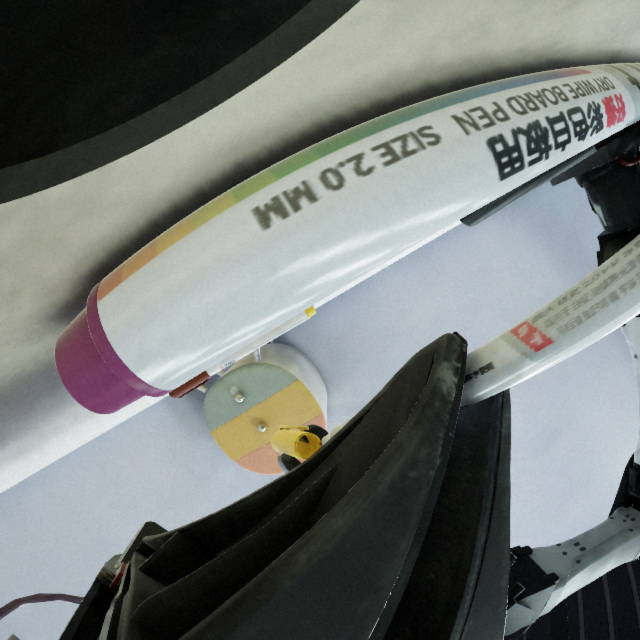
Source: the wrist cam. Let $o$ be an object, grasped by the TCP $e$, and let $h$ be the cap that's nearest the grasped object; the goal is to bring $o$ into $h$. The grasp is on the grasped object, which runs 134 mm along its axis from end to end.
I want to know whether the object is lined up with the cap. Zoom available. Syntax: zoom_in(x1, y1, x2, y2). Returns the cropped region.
zoom_in(260, 390, 360, 490)
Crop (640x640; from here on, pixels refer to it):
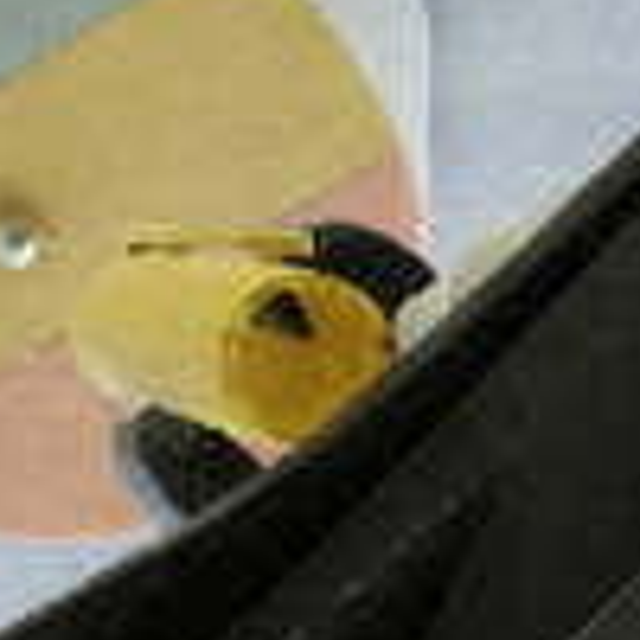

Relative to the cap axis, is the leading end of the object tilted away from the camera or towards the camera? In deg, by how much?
Hard to tell from this view: probably between 26° towards and 30° away. I'd look again from closer, or from another side.

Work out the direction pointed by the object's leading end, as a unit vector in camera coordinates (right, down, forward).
[-0.49, 0.49, 0.72]

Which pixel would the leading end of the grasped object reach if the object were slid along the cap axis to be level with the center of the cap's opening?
[348, 341]

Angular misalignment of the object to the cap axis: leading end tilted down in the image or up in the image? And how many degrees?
Can't tell exactly from this view: probably between 5° up and 51° down. I'd look again from closer, or from another side.

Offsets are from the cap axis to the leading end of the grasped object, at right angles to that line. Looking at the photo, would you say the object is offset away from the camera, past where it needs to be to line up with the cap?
Yes

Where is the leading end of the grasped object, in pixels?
[387, 347]

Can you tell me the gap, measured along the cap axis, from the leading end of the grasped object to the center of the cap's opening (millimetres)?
6.6

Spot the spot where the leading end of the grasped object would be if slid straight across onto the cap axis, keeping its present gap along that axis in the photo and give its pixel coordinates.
[345, 367]
